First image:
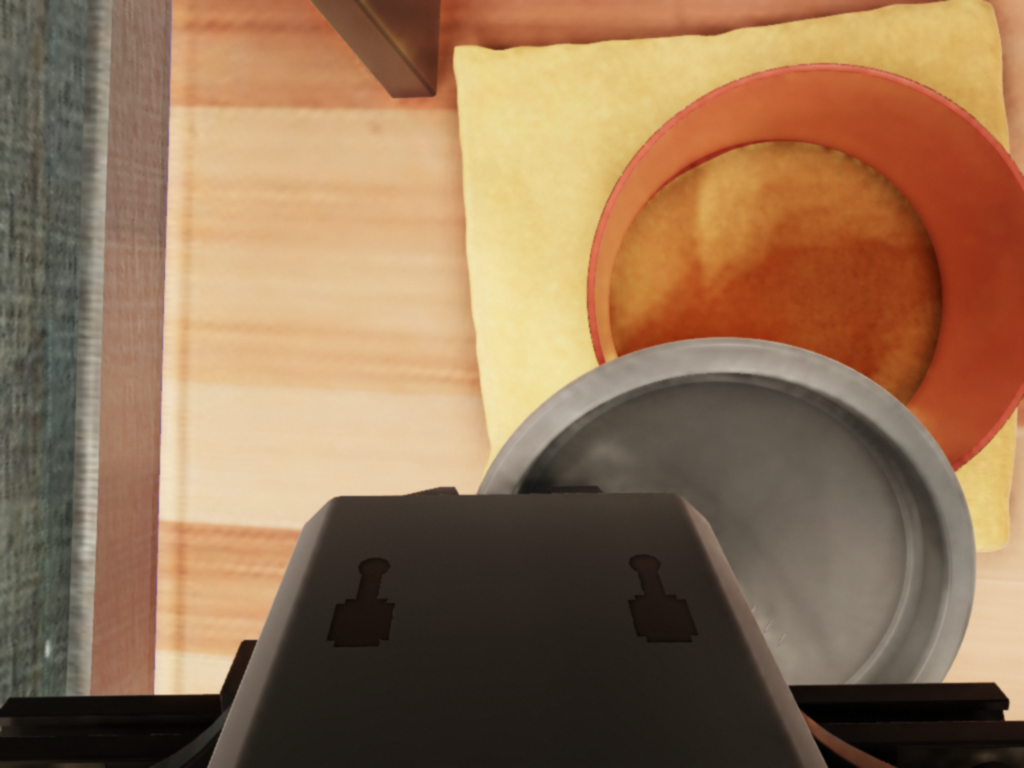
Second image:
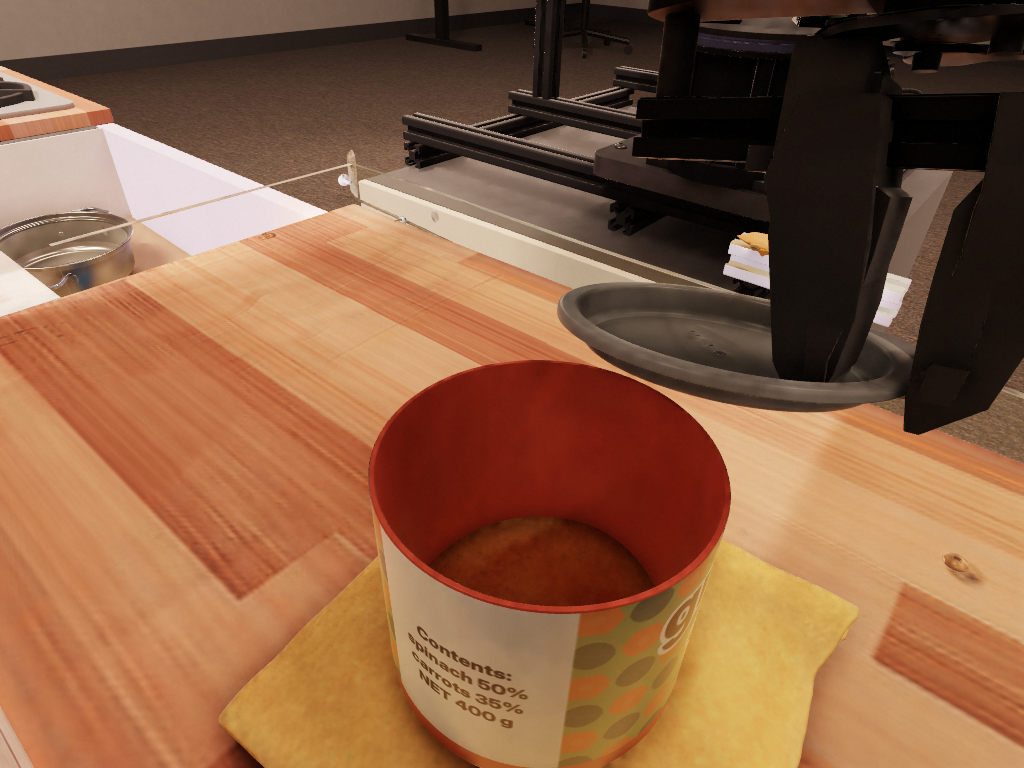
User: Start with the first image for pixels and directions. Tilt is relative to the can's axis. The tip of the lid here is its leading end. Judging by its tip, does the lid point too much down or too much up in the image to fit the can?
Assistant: up

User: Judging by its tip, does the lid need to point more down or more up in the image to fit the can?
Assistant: down

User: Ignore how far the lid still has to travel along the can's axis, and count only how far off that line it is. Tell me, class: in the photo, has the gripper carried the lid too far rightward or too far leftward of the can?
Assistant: It has carried it too far leftward.

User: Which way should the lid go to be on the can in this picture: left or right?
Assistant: right

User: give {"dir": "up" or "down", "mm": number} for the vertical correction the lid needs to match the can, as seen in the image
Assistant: {"dir": "up", "mm": 37.2}

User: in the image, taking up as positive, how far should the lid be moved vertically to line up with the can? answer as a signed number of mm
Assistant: +37.2 mm

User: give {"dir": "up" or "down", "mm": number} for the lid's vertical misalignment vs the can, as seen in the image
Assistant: {"dir": "down", "mm": 37.2}

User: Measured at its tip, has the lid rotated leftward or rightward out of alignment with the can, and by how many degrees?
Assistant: Leftward, 4°

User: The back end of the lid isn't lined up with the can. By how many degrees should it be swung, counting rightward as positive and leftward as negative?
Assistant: -4°

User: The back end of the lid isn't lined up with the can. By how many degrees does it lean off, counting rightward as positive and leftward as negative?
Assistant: +4°
